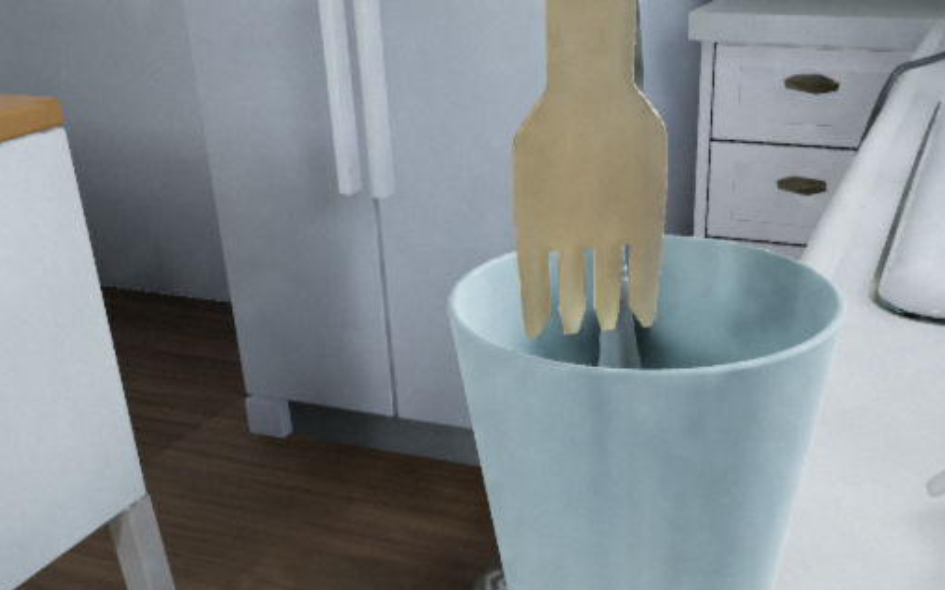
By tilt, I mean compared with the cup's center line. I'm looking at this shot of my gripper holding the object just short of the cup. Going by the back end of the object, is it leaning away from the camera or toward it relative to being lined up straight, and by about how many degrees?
Toward the camera, 14°
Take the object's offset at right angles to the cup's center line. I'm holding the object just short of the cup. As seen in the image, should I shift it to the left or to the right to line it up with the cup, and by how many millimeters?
To the right, 12 mm
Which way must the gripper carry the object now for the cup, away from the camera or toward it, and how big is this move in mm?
Away from the camera, 30 mm.
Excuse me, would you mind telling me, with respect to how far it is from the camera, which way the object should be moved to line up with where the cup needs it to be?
Farther from the camera
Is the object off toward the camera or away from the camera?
toward the camera
